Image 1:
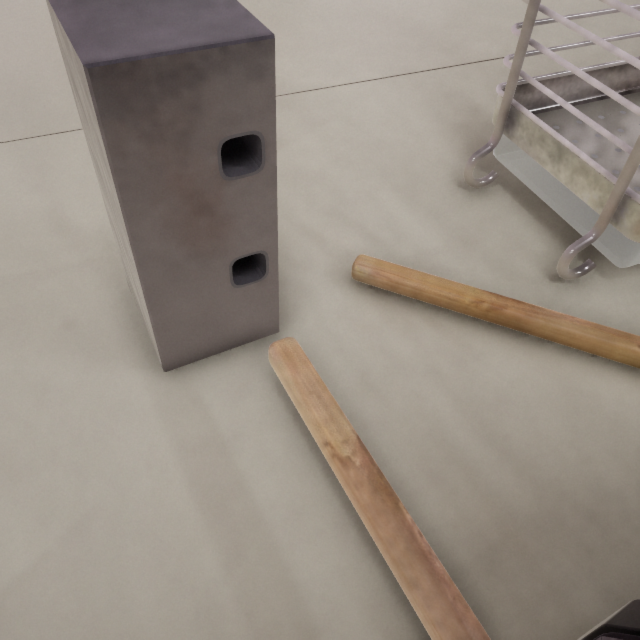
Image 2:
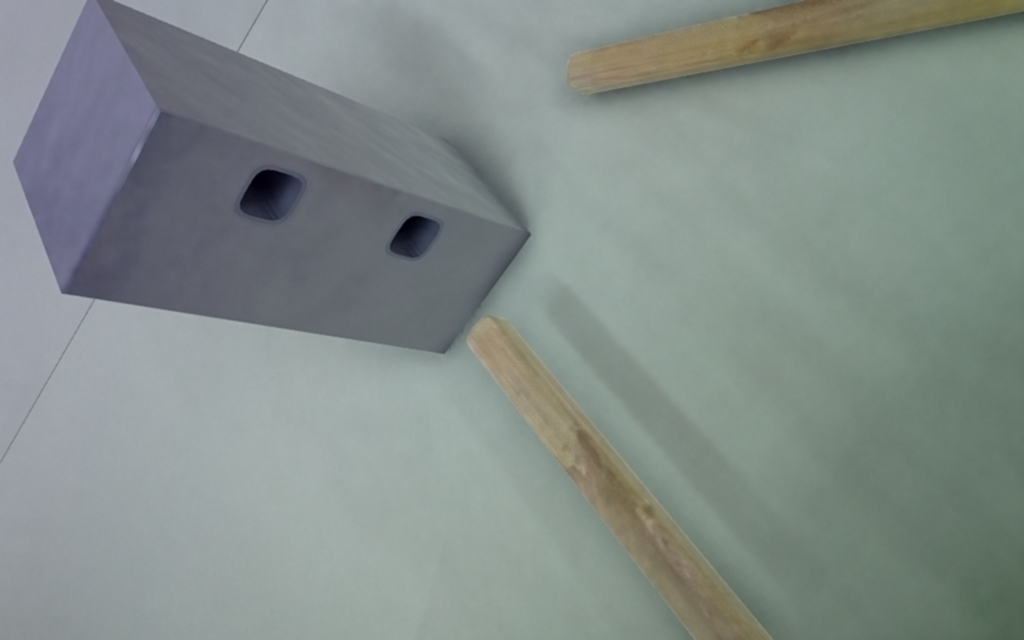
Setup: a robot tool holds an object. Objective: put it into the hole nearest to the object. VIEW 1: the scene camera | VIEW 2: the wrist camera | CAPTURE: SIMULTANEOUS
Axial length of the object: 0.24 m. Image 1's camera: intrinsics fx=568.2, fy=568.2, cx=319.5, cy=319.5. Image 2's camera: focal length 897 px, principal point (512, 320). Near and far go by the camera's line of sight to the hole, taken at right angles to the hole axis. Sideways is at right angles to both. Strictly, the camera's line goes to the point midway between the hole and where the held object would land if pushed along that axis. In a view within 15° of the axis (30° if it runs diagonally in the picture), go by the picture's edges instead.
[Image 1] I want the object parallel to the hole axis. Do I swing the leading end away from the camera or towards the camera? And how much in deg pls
1 degree away

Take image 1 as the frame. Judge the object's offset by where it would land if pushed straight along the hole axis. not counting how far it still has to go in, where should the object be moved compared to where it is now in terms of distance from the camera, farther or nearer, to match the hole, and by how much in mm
nearer, 3.2 mm

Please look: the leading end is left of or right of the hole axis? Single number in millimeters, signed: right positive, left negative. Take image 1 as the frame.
-3.5

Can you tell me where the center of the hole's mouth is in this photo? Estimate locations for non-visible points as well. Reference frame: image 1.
(249, 269)

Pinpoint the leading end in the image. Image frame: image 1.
(280, 346)

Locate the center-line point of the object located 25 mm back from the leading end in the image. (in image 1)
(331, 429)

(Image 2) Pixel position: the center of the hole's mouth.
(415, 237)

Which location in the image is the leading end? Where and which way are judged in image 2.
(483, 327)

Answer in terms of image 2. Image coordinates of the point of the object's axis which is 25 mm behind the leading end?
(560, 423)

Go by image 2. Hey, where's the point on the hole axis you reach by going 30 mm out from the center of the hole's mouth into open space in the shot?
(493, 339)

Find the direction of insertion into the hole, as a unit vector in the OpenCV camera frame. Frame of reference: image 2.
[-0.52, -0.65, 0.56]

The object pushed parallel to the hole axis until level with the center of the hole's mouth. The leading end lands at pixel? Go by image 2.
(424, 250)

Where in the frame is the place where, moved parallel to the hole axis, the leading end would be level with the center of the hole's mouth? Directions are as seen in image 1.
(242, 283)

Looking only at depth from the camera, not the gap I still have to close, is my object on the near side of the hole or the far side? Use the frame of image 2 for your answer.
It's on the far side.

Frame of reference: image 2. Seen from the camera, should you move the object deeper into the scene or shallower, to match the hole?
Shallower
